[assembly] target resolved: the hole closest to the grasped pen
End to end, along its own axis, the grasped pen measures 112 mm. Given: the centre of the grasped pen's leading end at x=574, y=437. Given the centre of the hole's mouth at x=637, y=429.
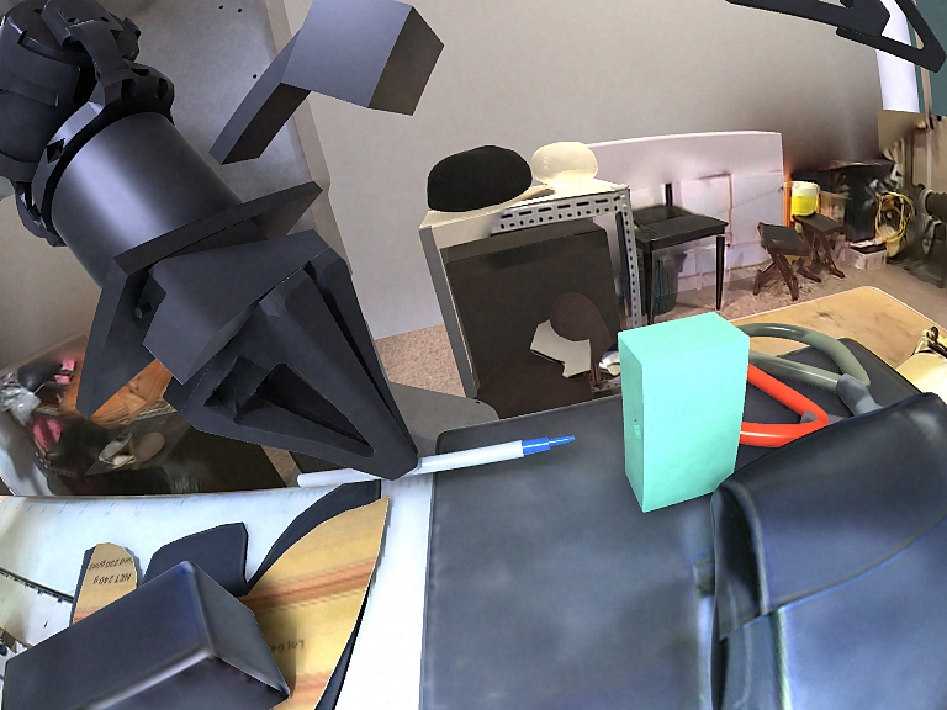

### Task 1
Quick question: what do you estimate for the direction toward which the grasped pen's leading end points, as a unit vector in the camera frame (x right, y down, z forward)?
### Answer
[0.95, -0.22, -0.22]
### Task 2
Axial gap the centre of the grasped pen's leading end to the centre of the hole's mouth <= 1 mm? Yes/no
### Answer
No
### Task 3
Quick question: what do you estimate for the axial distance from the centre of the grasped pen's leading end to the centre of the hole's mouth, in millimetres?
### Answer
21.5 mm
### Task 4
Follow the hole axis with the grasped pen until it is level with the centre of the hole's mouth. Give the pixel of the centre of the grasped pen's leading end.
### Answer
x=634, y=423
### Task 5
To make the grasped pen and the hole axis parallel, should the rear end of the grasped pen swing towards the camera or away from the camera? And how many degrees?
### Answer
Towards, 8°
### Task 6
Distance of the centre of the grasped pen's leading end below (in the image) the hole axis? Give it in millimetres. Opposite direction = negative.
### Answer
-2.2
